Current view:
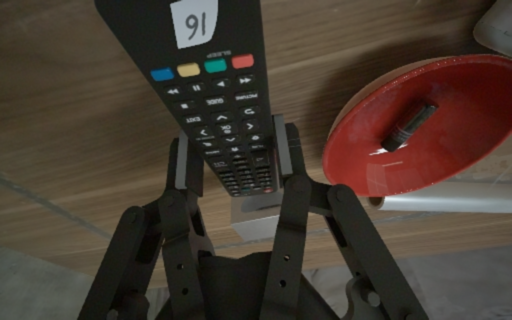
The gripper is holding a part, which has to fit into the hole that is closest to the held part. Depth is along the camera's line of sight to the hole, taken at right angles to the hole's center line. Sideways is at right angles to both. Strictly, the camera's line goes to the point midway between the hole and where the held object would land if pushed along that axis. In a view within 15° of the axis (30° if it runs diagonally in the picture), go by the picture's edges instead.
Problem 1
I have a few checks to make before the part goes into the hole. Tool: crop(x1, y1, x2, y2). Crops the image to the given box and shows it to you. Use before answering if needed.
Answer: crop(130, 0, 350, 220)
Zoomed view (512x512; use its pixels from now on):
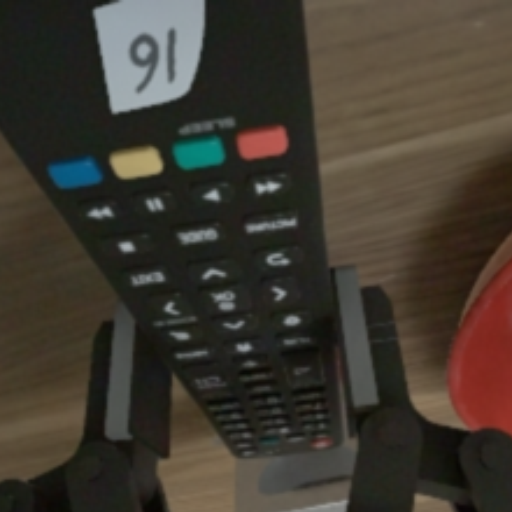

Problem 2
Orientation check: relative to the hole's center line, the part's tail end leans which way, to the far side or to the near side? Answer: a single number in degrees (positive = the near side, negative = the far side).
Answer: 15

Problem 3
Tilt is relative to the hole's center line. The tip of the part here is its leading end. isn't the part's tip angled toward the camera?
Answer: no

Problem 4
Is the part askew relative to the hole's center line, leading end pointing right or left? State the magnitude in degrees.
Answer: left, 4°

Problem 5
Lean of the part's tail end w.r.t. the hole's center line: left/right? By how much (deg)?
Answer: right, 4°

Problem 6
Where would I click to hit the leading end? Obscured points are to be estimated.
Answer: [289, 441]

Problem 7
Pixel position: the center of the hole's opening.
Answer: [308, 467]

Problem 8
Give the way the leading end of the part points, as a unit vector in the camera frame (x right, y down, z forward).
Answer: [0.13, 0.50, 0.86]

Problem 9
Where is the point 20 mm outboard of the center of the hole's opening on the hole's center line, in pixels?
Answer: [294, 442]

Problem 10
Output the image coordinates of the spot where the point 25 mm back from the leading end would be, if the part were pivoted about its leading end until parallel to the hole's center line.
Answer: [268, 404]

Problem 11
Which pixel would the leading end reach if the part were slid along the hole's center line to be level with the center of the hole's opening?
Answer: [304, 468]
